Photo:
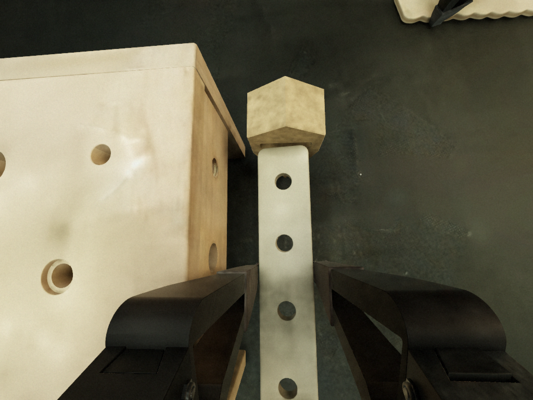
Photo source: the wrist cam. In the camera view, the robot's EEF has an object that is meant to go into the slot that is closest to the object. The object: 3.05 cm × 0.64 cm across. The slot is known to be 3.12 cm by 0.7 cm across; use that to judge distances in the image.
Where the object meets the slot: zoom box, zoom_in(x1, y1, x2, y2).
zoom_in(130, 40, 410, 320)
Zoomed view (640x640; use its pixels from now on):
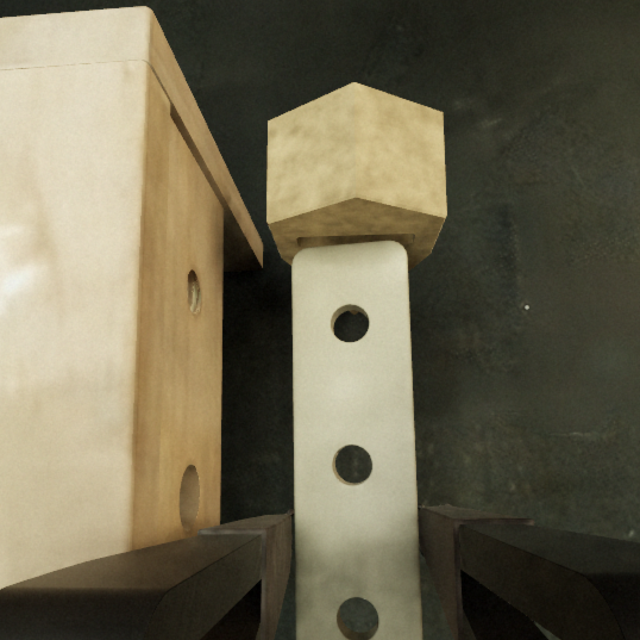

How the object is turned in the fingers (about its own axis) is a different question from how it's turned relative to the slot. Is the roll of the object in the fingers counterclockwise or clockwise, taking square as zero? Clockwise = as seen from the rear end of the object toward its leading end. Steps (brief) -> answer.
Across its leading end, its midline runs from (299,250) to (401,242)
Square in the fingers, that would run from (298,248) to (401,244)
So it's rolled about 5° counterclockwise
=> Counterclockwise

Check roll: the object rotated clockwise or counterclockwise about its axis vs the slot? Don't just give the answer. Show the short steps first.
Across its leading end, its midline runs from (299,250) to (401,242)
Matched to the slot, that would run from (298,248) to (401,244)
So it's rolled about 5° counterclockwise
=> Counterclockwise

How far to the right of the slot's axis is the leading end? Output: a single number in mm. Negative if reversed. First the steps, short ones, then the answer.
Leading end at (349,246), slot at (355,240)
Gap along the axis ≈ 1.4 mm
Pushed straight in, it lands at (349,241)
Its miss has a component of 6.0 px left
Scale that way ≈ 3.75 px/mm
Offset = 6.0 / 3.75 = 1.6 mm
=> -1.6

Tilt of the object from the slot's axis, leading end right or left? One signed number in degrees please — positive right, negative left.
-1

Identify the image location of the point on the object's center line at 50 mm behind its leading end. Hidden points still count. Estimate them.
(354,435)

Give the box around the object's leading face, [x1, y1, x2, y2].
[296, 237, 401, 254]

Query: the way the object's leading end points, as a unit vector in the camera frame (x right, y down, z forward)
[-0.01, -0.99, 0.14]

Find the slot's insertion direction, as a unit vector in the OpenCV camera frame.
[0.00, -0.99, 0.14]

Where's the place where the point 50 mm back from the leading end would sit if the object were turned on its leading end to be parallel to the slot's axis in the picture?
(351,435)
